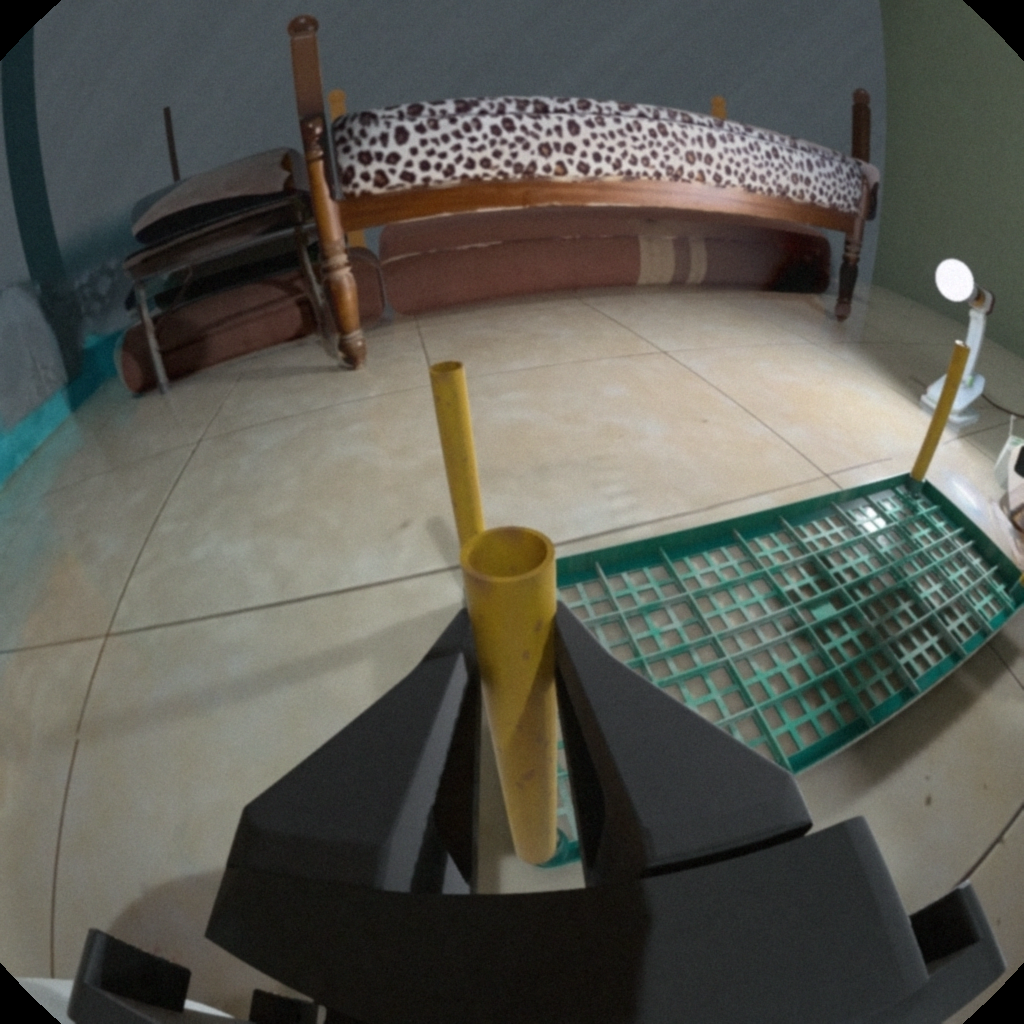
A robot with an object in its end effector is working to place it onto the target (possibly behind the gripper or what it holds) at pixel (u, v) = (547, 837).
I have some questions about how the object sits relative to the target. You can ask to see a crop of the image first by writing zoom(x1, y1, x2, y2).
zoom(490, 800, 590, 900)
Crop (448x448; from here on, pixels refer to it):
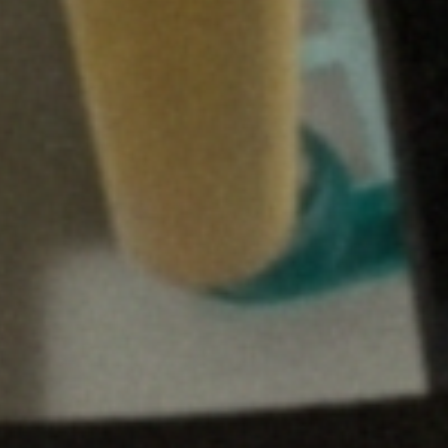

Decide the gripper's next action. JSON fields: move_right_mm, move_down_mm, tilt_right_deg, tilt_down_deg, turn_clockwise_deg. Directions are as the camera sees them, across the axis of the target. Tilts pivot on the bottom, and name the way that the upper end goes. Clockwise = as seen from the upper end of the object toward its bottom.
{"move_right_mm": 5.6, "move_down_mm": -5.5, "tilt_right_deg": 0, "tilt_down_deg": 8, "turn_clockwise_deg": 0}
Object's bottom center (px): (204, 209)
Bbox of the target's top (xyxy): [185, 104, 325, 232]
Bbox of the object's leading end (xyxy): [113, 130, 295, 289]
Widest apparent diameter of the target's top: 141 px
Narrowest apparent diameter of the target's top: 126 px
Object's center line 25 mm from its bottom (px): (197, 134)
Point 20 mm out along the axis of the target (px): (254, 133)
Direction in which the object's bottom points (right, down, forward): [0.07, 0.86, 0.51]
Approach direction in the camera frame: [0.07, 0.77, 0.63]

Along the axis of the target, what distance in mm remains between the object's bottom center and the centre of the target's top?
Hard to tell from nearly end-on: about 0 to 20 mm. A side view would help.
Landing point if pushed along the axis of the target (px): (205, 216)
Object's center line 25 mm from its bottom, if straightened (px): (198, 168)
